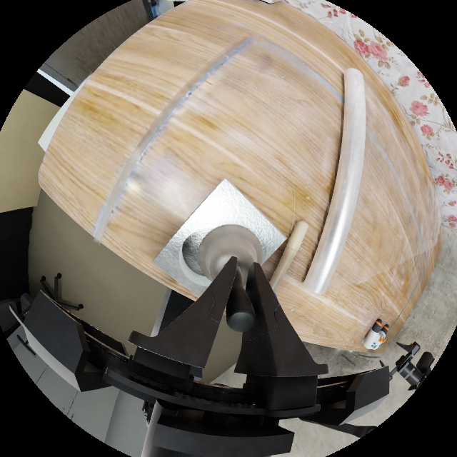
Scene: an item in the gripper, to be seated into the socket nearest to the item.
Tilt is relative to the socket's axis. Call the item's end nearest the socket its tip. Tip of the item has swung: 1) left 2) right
2
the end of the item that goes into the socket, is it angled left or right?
right
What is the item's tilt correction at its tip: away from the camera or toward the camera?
The tip needs 8° toward the camera.
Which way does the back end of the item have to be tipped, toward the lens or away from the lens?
Away from the lens
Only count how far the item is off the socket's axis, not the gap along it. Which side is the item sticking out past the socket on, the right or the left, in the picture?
right
